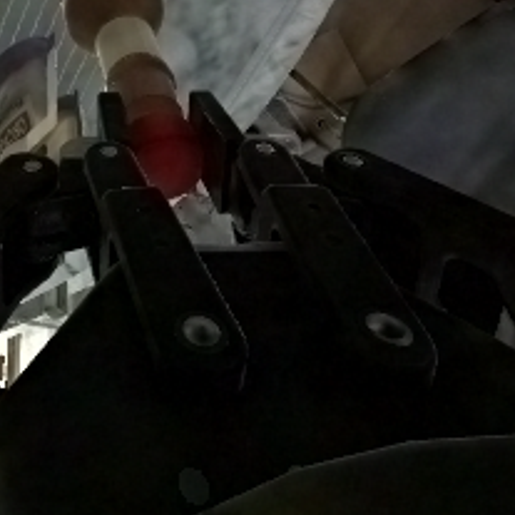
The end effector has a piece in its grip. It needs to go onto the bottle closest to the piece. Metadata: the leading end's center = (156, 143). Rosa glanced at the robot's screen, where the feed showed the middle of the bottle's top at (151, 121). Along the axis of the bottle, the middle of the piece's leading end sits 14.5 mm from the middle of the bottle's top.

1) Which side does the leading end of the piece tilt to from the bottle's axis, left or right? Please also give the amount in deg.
2° right

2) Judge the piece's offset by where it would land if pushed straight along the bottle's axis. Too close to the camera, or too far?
Too close.
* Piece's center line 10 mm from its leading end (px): (162, 165)
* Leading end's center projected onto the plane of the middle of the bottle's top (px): (148, 115)
